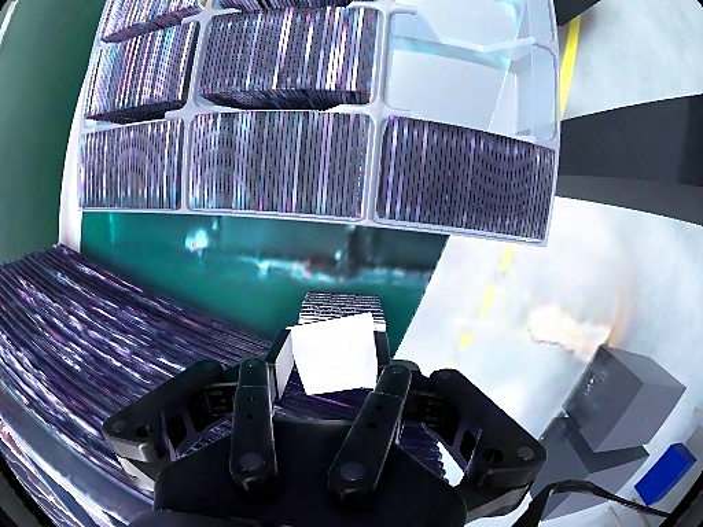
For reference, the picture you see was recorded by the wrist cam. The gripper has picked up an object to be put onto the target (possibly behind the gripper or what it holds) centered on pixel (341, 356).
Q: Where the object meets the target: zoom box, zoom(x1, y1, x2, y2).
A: zoom(240, 270, 430, 460)
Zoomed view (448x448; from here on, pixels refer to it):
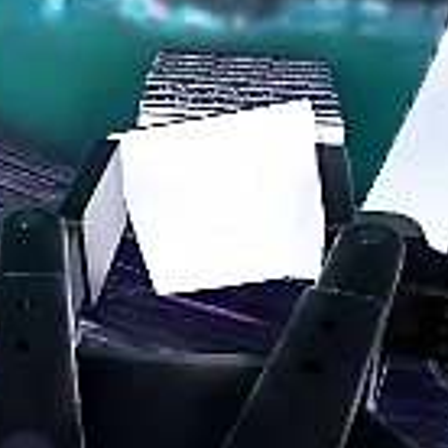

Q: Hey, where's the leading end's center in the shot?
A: (228, 200)

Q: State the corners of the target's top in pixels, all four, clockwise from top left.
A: (136, 113), (346, 125), (330, 280), (144, 268)

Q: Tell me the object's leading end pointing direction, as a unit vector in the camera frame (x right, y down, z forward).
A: [0.02, -0.19, 0.98]

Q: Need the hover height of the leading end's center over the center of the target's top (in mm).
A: 4.3 mm

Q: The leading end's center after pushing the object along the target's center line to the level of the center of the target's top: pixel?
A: (230, 191)

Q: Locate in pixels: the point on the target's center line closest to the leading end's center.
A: (237, 213)

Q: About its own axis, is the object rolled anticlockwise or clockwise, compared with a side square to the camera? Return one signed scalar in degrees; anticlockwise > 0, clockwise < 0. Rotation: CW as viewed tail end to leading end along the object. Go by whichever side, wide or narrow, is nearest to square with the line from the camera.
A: 20.2

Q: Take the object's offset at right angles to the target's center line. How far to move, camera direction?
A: 3.2 mm away from the camera.

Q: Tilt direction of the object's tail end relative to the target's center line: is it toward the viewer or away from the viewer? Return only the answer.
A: toward

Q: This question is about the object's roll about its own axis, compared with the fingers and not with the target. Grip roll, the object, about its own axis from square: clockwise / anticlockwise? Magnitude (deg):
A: anticlockwise, 13.1 degrees

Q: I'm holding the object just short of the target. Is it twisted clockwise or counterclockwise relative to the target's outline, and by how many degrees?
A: Counterclockwise, 14.5 degrees.
